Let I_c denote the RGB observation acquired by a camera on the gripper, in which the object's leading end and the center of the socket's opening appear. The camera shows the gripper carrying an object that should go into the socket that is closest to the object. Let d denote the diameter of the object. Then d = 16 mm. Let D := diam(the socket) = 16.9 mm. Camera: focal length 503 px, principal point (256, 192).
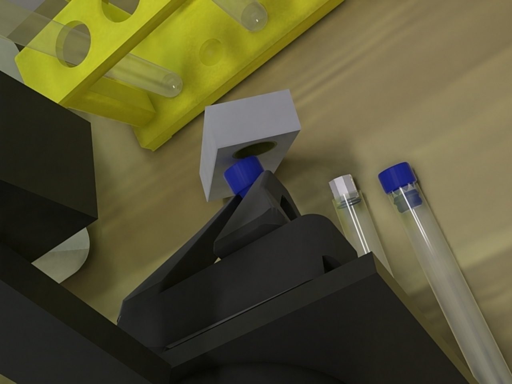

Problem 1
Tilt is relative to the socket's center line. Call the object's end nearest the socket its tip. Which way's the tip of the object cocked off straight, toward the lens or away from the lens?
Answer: Toward
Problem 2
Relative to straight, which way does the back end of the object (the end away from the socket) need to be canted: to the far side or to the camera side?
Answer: Camera side
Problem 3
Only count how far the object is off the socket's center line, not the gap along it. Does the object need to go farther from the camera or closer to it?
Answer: Closer to the camera, by 5 mm.
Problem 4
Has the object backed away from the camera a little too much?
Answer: Yes
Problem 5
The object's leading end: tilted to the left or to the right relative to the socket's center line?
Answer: left
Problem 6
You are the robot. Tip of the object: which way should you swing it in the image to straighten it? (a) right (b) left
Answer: a
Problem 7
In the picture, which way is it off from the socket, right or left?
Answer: left
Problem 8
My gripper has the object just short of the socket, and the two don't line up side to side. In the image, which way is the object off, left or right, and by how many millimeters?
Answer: Left, 8 mm
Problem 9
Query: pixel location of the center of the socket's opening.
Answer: (254, 150)
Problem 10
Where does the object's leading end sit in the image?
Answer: (239, 165)
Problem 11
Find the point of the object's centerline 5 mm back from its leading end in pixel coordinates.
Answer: (245, 175)
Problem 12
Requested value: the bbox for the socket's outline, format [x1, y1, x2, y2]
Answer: [234, 141, 275, 158]
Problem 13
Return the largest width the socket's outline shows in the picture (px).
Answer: 42 px
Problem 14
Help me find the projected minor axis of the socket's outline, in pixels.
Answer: 11 px
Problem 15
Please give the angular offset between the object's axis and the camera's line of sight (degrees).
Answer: 80°
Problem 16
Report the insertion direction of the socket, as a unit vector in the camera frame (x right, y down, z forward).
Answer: [-0.27, -0.94, 0.19]
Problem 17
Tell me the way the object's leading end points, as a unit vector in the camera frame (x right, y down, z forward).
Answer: [-0.50, -0.86, 0.11]
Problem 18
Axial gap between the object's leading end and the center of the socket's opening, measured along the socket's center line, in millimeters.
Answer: 3 mm
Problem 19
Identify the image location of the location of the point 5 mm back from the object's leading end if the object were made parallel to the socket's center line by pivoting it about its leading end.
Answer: (242, 176)
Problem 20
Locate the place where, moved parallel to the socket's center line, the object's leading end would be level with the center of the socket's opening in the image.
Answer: (237, 158)
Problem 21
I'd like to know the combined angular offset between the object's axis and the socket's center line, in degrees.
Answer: 15°
